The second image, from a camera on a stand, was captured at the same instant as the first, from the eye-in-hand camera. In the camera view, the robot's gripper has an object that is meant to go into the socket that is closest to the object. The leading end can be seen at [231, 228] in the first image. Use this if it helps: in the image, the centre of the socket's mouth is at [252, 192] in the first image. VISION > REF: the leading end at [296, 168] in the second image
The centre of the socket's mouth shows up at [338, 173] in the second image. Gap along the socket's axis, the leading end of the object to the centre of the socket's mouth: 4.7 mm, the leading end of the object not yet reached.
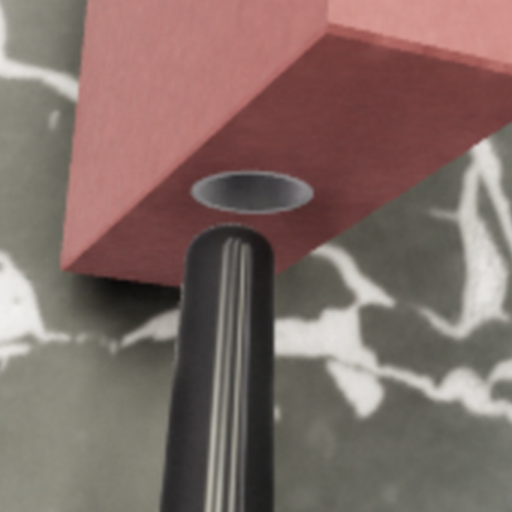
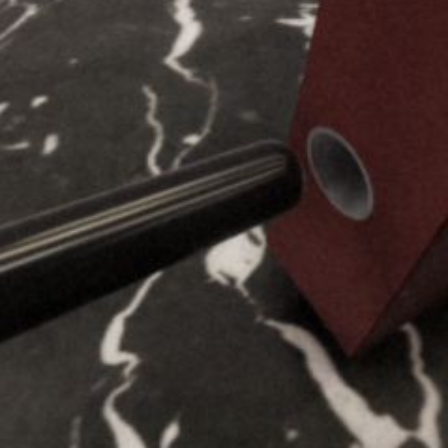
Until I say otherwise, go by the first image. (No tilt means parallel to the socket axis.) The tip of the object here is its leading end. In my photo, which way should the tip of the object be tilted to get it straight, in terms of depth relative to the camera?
Toward the camera

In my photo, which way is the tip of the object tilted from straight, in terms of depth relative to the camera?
Away from the camera

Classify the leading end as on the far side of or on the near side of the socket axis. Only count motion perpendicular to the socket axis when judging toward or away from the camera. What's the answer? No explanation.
Near side

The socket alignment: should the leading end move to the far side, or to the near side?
Far side

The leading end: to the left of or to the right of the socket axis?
Left

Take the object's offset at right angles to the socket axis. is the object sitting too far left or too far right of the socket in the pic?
too far left
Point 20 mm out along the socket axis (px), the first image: [244, 387]
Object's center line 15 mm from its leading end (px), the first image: [224, 373]
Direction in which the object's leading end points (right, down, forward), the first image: [-0.03, -0.81, 0.59]
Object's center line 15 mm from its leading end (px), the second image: [185, 211]
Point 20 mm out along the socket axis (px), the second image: [197, 250]
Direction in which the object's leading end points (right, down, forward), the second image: [0.85, -0.30, 0.43]
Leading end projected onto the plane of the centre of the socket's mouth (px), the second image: [327, 151]
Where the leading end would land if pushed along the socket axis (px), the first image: [233, 184]
